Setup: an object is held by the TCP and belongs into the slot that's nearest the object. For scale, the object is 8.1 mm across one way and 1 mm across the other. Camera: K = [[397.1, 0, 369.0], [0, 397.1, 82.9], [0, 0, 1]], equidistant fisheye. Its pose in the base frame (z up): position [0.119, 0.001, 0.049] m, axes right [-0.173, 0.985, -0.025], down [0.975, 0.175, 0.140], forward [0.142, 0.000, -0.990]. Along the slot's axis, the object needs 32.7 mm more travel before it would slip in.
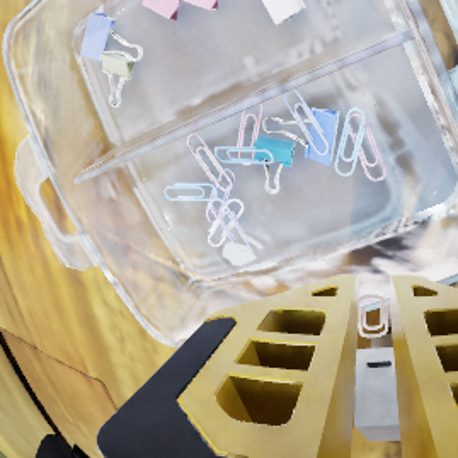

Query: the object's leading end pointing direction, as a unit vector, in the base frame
[0.89, 0.16, -0.43]
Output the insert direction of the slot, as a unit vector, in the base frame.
[0.88, 0.29, -0.37]
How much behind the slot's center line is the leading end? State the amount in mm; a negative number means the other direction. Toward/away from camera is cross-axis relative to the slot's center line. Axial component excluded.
-3.3
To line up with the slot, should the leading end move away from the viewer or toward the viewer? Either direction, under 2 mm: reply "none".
away
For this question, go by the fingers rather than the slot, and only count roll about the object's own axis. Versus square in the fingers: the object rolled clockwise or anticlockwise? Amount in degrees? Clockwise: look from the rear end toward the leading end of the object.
anticlockwise, 6 degrees
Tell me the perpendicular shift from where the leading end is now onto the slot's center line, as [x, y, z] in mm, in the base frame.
[-0.1, -2.8, -2.4]
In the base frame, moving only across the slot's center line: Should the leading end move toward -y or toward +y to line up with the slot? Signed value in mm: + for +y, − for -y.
-2.8
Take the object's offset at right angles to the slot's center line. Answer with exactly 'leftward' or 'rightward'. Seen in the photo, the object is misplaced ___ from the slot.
rightward
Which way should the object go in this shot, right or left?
It should go left.
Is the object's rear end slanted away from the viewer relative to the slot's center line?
no
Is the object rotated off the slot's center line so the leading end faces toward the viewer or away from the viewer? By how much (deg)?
away, 6 degrees
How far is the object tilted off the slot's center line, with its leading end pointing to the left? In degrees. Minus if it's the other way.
6
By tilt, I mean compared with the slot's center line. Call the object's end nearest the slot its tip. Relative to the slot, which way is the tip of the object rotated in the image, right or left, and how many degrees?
Left, 6 degrees
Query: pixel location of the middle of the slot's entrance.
(378, 364)
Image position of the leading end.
(373, 336)
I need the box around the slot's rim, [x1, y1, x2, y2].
[365, 361, 391, 367]
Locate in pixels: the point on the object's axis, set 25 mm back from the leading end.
(372, 301)
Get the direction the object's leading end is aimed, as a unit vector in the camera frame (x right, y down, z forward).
[0.02, 0.83, 0.55]
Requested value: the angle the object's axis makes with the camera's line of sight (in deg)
20 degrees
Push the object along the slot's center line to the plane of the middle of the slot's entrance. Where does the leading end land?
(386, 370)
